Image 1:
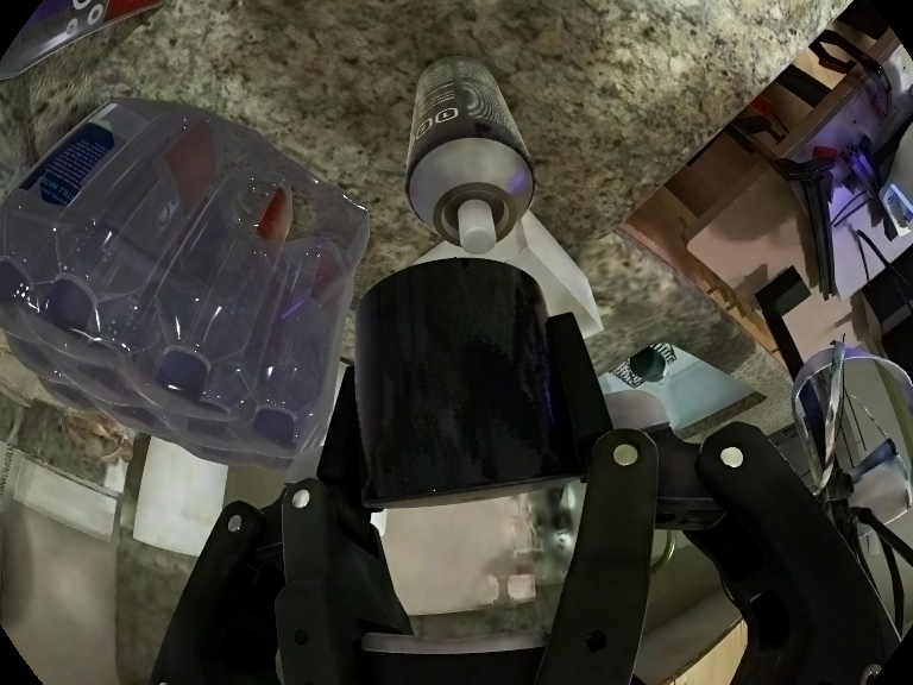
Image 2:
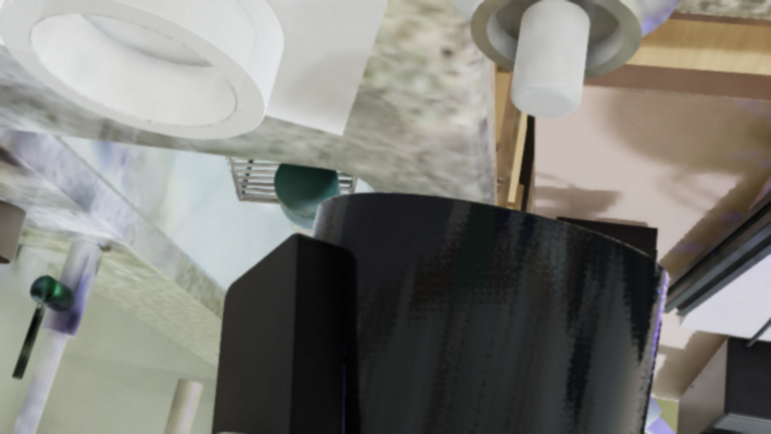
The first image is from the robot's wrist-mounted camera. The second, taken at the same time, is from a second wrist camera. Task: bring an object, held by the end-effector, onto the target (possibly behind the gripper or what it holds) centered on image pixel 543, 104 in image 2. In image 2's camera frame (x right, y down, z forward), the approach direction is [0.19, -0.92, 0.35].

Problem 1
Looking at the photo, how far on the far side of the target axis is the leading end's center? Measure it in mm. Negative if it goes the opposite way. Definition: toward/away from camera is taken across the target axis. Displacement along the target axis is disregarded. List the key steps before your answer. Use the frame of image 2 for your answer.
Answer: Image 2: leading end at (486, 249), target at (543, 104)
Image 1: leading end at (450, 319), target at (478, 243)
Let g be the gap along the axis, d the offset away from image 2's camera, and s the offset to the right in image 2
s ≈ -5.4 mm
In image 2 it looks 22.2 mm out along the axis: 0.87 g + 0.5 d + 0.01 s = 22.2
In image 1 it looks -9.8 mm across the axis (right is positive): 0.77 d + 0.64 s = -9.8
Solving: g = 30.3 mm, d = -8.2 mm
So: -8.2
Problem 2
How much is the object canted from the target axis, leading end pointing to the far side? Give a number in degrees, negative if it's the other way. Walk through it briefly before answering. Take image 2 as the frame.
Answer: If it were straight, the object would be seen about 71° from end-on
It's seen about 78° from end-on
Its back end leans 78 - 71 = 7° to the far side, so its leading end points to the near side
So: -7
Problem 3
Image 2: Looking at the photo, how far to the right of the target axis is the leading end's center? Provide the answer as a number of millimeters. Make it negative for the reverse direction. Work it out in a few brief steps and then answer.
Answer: Leading end at (486, 249), target at (543, 104)
Gap along the axis ≈ 30.6 mm
Pushed straight on, it lands at (515, 74)
Its miss has a component of 32.7 px left
Scale that way ≈ 6.04 px/mm
Offset = 32.7 / 6.04 = 5.4 mm
So: -5.4
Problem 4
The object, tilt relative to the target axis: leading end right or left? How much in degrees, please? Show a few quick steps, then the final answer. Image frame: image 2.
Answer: Leading end at (486, 249)
20 mm back along its center line: (460, 381)
If it were straight, that would be at (465, 380)
The difference has a component of 5.9 px left
At about 7.06 px/mm, that's 5.9 / 7.06 = 0.8 mm
Its back end leans asin(0.8 / 20) = 2° that way, so its leading end points right
So: right, 2 degrees
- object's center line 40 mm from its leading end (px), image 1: (470, 466)
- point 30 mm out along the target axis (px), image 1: (486, 316)
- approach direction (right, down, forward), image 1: [-0.04, -0.84, 0.55]
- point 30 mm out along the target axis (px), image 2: (519, 268)
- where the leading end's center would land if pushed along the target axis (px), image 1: (448, 244)
